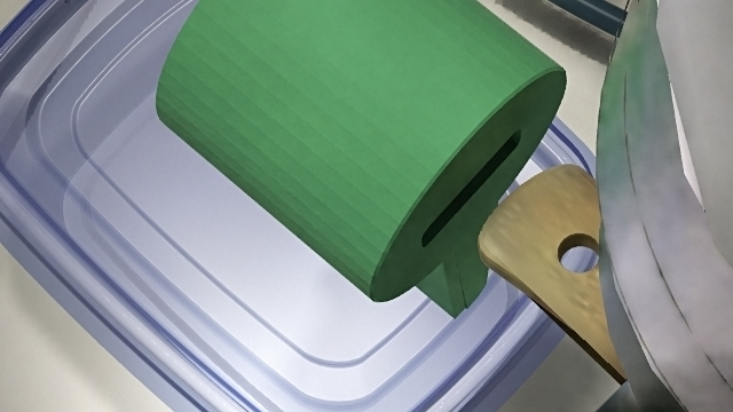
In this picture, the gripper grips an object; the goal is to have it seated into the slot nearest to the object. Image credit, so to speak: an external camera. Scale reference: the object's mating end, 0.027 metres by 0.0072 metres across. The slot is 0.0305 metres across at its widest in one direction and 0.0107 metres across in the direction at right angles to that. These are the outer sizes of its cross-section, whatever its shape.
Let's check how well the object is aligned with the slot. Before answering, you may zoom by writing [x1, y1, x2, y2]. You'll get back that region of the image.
[350, 60, 660, 370]
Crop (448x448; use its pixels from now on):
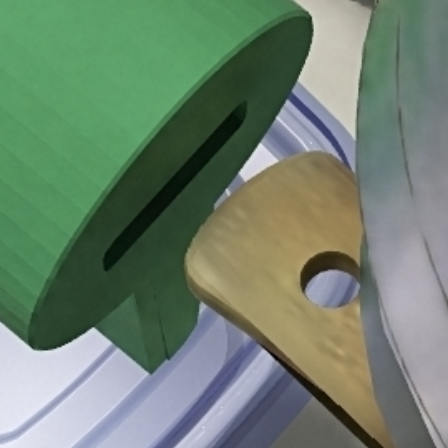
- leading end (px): (234, 196)
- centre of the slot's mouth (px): (175, 185)
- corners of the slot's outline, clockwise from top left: (247, 94), (246, 120), (104, 275), (102, 253)
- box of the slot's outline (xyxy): [102, 94, 247, 275]
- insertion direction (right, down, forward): [-0.75, -0.62, 0.24]
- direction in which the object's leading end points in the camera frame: [-0.64, -0.66, 0.38]
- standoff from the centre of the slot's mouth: 8 mm
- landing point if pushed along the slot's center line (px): (187, 159)
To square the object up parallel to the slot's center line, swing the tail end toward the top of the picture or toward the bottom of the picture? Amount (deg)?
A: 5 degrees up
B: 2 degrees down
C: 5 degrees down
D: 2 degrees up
A
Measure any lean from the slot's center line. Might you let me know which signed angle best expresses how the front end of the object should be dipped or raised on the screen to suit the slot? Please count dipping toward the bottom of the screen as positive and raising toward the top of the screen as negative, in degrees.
+5°
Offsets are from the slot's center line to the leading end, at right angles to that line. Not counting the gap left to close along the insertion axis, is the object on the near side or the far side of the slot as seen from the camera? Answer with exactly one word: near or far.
near
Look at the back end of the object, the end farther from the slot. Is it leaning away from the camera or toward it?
Toward it
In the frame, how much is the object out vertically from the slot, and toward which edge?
4 mm, toward the top edge
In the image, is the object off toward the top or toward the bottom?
Top
